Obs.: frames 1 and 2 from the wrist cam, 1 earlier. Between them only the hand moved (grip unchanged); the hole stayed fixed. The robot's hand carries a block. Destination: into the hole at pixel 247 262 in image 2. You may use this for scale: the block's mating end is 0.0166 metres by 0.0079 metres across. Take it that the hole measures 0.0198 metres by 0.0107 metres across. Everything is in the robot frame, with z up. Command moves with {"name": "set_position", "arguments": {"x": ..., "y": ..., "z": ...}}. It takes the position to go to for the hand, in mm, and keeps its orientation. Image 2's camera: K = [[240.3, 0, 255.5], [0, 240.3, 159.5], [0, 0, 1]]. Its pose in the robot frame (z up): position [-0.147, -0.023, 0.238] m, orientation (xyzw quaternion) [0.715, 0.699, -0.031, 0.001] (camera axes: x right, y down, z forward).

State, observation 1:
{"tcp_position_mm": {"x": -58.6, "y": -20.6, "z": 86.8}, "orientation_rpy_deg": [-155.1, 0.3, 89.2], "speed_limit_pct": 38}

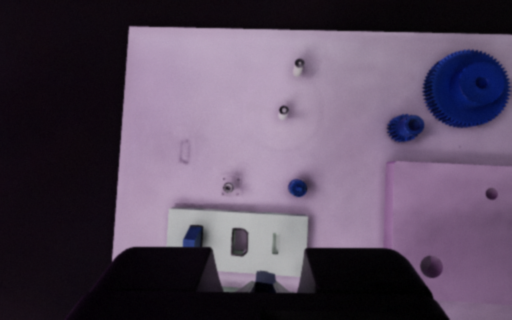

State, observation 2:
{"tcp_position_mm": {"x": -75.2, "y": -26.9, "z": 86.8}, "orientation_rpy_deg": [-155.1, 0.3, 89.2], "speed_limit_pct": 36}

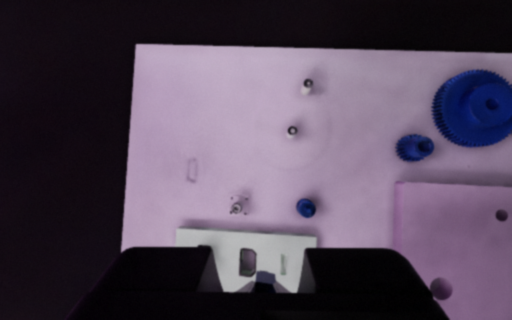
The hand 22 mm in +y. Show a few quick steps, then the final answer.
Now at {"x": -75.2, "y": -26.9, "z": 86.8}
Move by {"x": 0.0, "y": 22.0, "z": 0.0}
x: -75.2 + 0.0 = -75.2
y: -26.9 + 22.0 = -4.9
z: 86.8 + 0.0 = 86.8
So: {"name": "set_position", "arguments": {"x": -75.2, "y": -4.9, "z": 86.8}}
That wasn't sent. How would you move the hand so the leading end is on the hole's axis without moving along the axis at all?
{"name": "set_position", "arguments": {"x": -76.6, "y": -40.5, "z": 86.8}}
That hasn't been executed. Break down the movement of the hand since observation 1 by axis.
{"x": -16.6, "y": -6.3, "z": 0.0}
